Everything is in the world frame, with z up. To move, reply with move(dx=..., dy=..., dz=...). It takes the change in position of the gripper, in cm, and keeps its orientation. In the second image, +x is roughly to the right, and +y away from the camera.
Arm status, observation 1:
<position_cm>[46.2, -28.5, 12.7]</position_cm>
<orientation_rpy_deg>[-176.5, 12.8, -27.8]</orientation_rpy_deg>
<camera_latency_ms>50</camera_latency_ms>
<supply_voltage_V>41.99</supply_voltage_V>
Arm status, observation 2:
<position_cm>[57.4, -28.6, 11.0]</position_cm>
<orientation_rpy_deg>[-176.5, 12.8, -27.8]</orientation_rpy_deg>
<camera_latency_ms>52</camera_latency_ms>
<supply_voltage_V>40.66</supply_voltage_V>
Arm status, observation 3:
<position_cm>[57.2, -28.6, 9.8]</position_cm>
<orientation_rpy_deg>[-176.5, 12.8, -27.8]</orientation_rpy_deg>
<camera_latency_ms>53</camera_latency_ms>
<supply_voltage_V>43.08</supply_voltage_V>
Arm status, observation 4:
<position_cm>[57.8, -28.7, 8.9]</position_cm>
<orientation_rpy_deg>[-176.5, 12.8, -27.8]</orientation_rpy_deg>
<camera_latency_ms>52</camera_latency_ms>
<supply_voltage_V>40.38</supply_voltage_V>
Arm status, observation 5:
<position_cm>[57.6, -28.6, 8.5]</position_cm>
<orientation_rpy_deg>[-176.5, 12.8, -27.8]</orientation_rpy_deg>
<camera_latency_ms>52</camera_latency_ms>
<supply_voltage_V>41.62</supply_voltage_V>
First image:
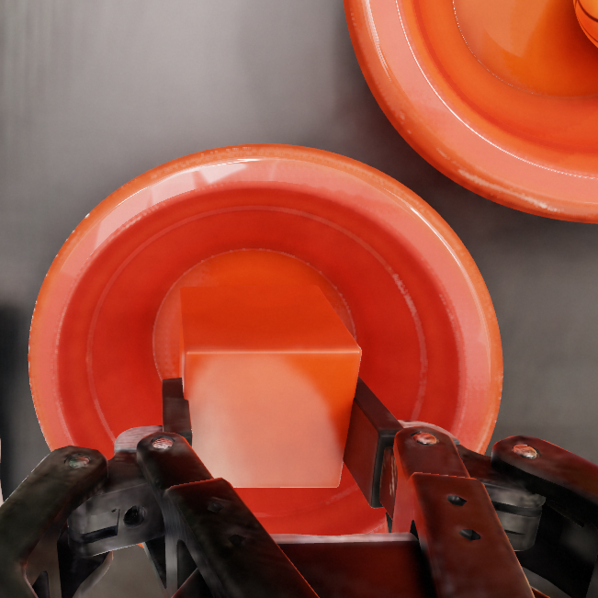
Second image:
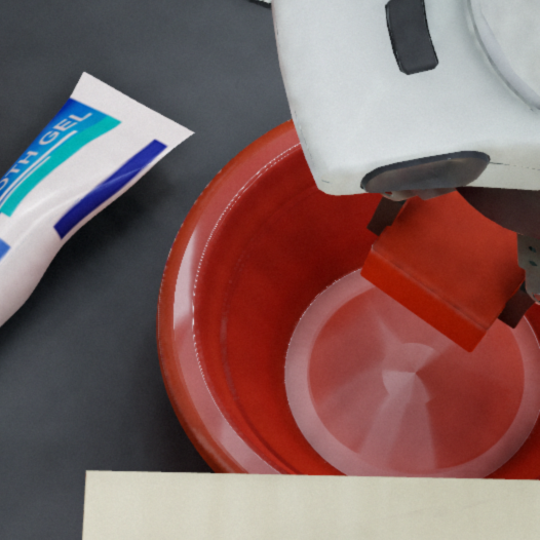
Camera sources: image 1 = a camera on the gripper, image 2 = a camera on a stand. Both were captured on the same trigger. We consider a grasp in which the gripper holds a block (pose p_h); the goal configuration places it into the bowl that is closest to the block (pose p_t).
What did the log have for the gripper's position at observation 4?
[57.8, -28.7, 8.9]
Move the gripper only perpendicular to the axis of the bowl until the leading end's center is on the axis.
move(dx=-1.0, dy=-1.7, dz=0.0)
